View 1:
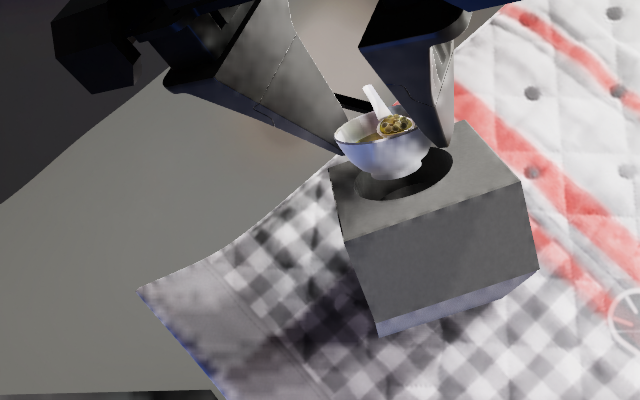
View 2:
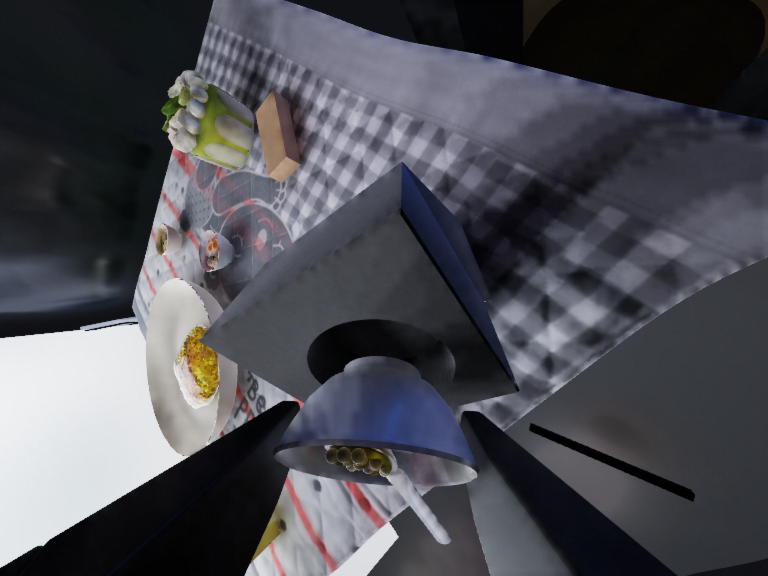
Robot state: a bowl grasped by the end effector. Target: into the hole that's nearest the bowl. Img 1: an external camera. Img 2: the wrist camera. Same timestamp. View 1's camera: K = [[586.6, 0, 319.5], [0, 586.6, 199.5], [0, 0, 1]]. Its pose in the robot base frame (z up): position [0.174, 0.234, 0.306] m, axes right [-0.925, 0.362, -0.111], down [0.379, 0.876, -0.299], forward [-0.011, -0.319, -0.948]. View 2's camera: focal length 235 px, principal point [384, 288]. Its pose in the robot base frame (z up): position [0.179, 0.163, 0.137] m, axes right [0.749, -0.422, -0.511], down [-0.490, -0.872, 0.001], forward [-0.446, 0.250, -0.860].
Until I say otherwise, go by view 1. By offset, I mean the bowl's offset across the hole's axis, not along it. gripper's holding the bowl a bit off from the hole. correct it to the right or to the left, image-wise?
to the right
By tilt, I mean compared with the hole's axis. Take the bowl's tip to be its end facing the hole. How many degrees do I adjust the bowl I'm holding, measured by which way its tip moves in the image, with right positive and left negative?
3°
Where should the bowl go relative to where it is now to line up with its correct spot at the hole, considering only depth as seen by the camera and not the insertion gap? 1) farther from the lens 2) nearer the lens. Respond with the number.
1
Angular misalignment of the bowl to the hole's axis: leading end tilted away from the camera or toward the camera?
toward
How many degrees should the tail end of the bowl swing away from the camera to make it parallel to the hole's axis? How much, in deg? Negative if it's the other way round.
-5
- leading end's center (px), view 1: [396, 168]
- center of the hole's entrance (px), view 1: [402, 172]
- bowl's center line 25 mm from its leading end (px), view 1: [381, 110]
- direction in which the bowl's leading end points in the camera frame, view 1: [0.28, 0.88, 0.38]
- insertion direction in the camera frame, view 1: [0.33, 0.83, 0.45]
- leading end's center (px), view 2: [381, 376]
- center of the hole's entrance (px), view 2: [380, 370]
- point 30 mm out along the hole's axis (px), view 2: [367, 516]
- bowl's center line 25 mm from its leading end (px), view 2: [372, 502]
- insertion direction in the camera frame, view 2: [0.06, -0.62, 0.79]
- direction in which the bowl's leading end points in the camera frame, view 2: [0.07, -0.69, 0.72]
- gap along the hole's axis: 3 mm
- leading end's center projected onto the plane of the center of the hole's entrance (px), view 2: [382, 366]
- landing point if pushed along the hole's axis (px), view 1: [398, 175]
